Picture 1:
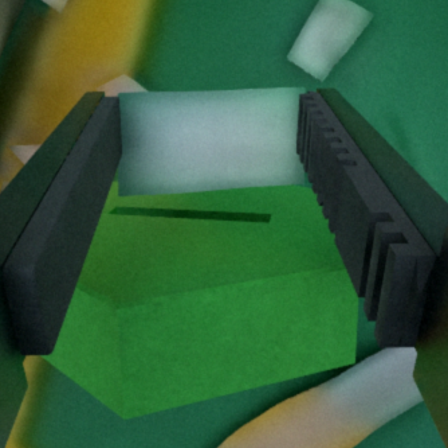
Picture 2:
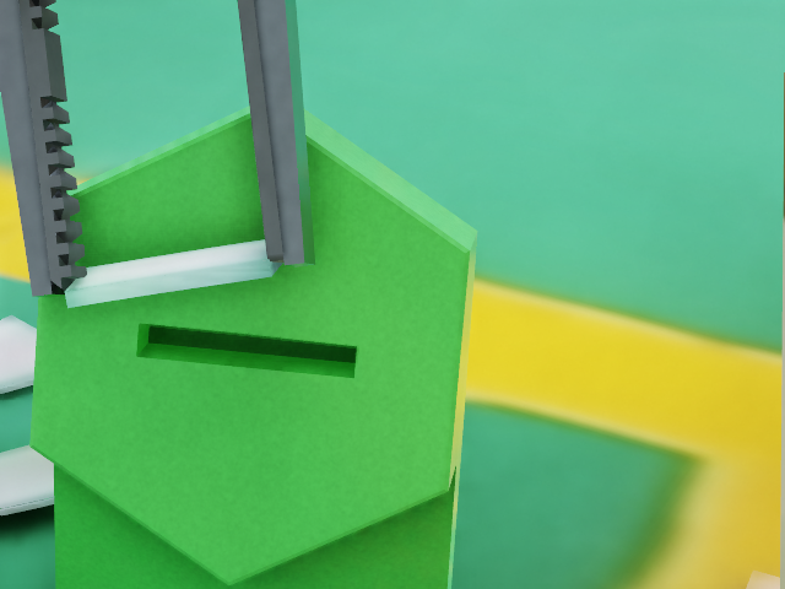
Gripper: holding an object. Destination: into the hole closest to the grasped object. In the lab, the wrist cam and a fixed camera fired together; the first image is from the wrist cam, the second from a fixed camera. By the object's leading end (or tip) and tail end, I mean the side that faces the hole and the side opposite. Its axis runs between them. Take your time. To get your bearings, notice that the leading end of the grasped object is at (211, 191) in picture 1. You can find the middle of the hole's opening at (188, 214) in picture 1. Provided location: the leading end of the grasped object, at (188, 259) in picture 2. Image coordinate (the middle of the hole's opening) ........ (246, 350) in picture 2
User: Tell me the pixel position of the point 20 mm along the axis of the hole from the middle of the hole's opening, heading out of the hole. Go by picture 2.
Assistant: (230, 374)
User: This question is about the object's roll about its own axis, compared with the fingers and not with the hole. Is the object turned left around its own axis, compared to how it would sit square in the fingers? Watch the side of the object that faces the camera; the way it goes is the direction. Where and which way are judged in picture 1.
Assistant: No
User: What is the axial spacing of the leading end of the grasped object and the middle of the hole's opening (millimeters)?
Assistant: 12 mm
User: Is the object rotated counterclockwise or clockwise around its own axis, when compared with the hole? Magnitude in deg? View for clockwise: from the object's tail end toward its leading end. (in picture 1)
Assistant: Counterclockwise, 14°
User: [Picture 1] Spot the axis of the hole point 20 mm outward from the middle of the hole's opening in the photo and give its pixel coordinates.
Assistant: (186, 135)
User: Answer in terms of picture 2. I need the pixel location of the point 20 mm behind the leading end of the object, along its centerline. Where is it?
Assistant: (171, 282)
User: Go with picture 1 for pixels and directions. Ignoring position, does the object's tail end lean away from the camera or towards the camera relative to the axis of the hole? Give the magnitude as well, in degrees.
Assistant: Away, 1°
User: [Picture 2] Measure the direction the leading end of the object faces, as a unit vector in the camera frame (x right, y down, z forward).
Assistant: [0.08, -0.22, 0.97]
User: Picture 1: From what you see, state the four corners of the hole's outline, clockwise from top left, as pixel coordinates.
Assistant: (106, 214), (116, 206), (271, 214), (269, 222)
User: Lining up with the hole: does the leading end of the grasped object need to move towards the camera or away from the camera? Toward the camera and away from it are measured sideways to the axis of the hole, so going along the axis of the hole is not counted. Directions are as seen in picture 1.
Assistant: Away
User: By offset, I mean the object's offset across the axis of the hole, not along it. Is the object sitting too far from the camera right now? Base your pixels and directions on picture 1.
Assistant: No
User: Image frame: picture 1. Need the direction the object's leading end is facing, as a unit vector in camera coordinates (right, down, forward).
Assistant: [0.03, 0.98, 0.20]
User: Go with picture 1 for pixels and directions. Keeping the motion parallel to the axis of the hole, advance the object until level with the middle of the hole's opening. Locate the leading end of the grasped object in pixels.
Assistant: (212, 245)
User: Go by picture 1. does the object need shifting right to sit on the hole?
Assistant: no
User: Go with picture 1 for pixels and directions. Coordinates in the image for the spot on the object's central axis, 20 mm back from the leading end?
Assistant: (208, 93)
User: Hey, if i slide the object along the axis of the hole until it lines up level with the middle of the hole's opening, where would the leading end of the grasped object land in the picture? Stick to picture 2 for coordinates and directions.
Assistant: (199, 247)
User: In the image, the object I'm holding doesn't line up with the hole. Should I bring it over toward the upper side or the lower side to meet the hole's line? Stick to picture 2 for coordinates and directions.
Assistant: lower
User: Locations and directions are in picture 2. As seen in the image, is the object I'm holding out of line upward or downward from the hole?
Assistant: upward
